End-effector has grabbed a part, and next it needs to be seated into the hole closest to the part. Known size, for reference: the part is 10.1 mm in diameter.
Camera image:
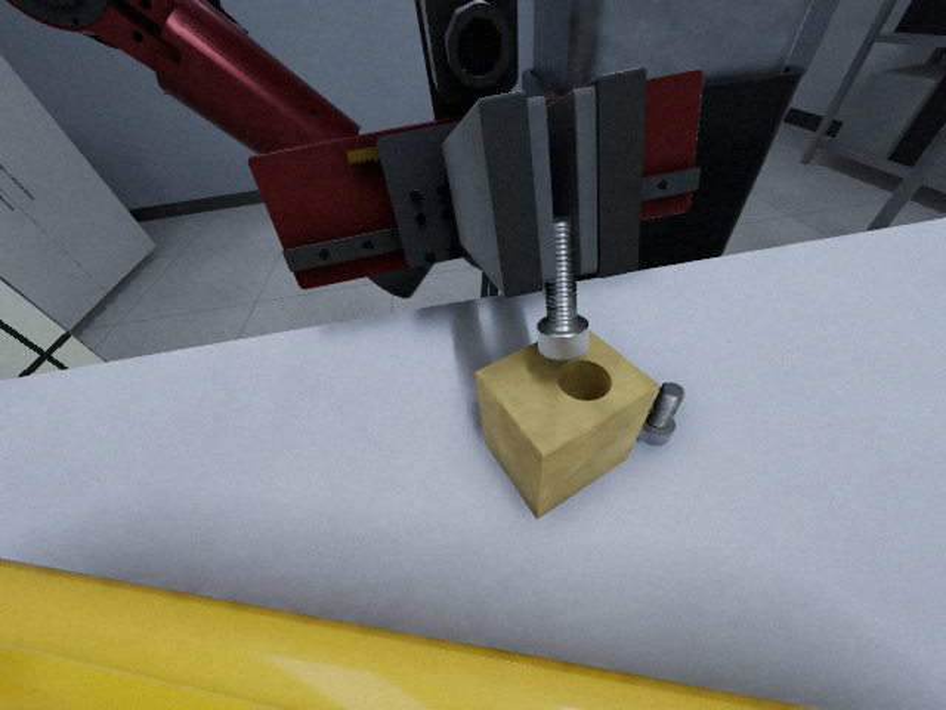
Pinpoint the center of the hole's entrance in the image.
(583, 379)

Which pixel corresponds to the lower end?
(563, 348)

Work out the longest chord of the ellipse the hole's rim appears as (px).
55

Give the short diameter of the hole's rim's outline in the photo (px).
40

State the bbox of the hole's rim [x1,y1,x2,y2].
[556, 360, 611, 400]

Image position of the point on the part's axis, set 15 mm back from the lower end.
(560, 280)

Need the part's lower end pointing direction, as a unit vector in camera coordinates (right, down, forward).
[0.16, 0.84, 0.52]

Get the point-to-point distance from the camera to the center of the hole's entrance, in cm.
8.4 cm

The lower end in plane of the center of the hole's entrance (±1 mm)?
No

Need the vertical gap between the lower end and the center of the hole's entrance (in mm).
9.8

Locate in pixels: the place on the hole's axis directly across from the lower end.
(589, 349)

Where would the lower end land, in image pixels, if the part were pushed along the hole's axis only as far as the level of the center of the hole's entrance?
(559, 378)

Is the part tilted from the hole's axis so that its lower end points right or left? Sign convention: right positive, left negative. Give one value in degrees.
8

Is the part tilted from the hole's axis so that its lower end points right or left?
Right

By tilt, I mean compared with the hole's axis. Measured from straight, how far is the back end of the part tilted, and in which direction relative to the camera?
12°, away from the camera
